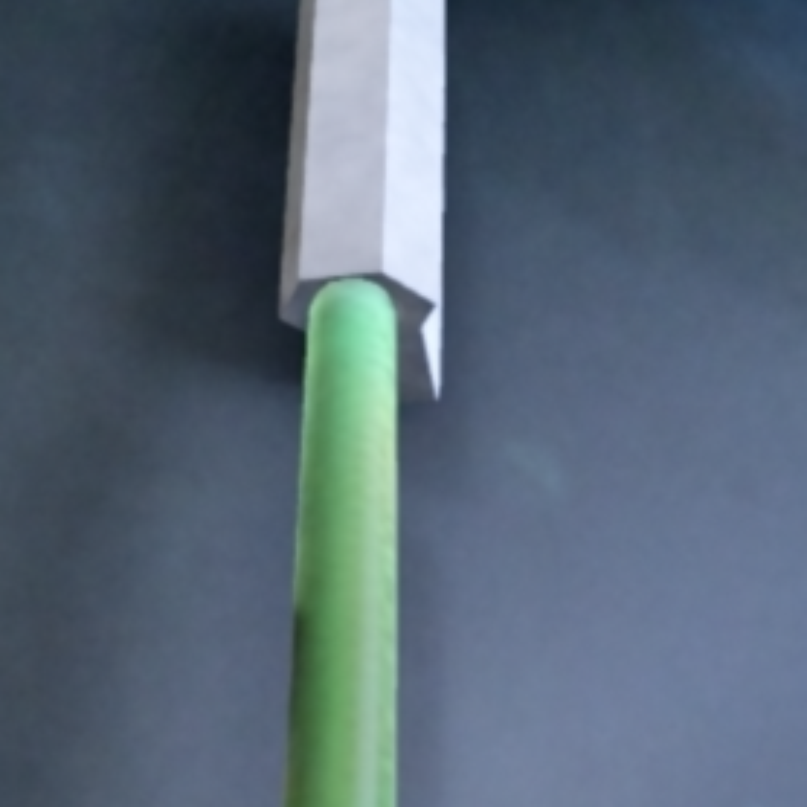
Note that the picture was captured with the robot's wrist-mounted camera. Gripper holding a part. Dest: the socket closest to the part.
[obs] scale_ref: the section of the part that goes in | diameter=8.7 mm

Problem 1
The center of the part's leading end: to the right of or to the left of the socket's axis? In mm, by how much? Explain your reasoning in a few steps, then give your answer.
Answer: Leading end at x=353, y=296, socket at x=358, y=311
Gap along the axis ≈ 3.5 mm
Pushed straight in, it lands at x=354, y=267
Its miss has a component of 5.9 px to the left
Scale that way ≈ 10.23 px/mm
Offset = 5.9 / 10.23 = 0.6 mm
So: 0.6 mm left

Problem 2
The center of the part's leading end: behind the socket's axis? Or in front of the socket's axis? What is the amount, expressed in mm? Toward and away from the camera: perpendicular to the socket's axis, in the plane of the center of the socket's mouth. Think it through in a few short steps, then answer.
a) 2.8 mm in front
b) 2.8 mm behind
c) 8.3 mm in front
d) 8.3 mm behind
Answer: Leading end at x=353, y=296, socket at x=358, y=311
Gap along the axis ≈ 3.5 mm
Pushed straight in, it lands at x=354, y=267
Its miss has a component of 43.1 px toward the viewer
Scale that way ≈ 5.18 px/mm
Offset = 43.1 / 5.18 = 8.3 mm
So: c

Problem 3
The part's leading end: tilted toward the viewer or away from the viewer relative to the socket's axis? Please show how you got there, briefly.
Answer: Leading end at x=353, y=296
30 mm back along its center line: x=345, y=551
If it were straight, that would be at x=341, y=569
The difference has a component of 15.9 px toward the viewer
At about 4.19 px/mm, that's 15.9 / 4.19 = 3.8 mm
Its rear end leans asin(3.8 / 30) = 7° that way, so its leading end points away from the viewer
So: Away
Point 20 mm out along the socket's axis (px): x=351, y=477
